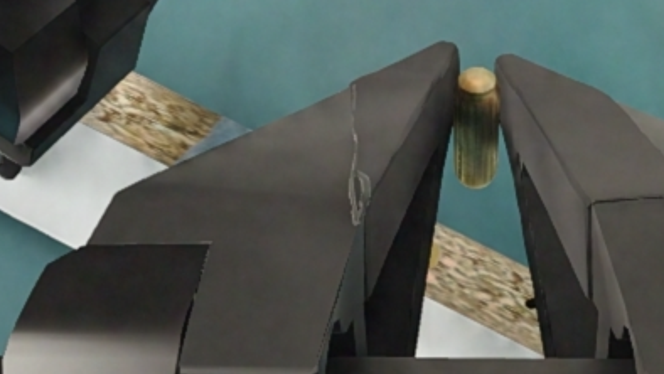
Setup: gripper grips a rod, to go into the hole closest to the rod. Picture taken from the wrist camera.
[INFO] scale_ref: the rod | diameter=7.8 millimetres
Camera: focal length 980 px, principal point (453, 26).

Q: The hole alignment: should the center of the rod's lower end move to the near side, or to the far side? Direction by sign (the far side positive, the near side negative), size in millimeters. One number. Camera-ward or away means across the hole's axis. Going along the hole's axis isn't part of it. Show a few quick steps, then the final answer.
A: Leading end at (475, 175), hole at (418, 252)
Gap along the axis ≈ 20.0 mm
Pushed straight in, it lands at (452, 234)
Its miss has a component of 28.9 px to the far side
Scale that way ≈ 4.5 px/mm
Offset = 28.9 / 4.5 = 6.4 mm
So: -6.4

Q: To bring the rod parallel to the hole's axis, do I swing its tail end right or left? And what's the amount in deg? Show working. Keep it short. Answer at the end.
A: Leading end at (475, 175)
20 mm back along its center line: (476, 99)
If it were straight, that would be at (502, 107)
The difference has a component of 26.9 px left
At about 6.08 px/mm, that's 26.9 / 6.08 = 4.4 mm
Its tail end leans asin(4.4 / 20) = 13° that way, so its leading end points right
So: Right, 13°
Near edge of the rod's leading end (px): (469, 191)
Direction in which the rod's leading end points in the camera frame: [0.01, 0.74, 0.68]
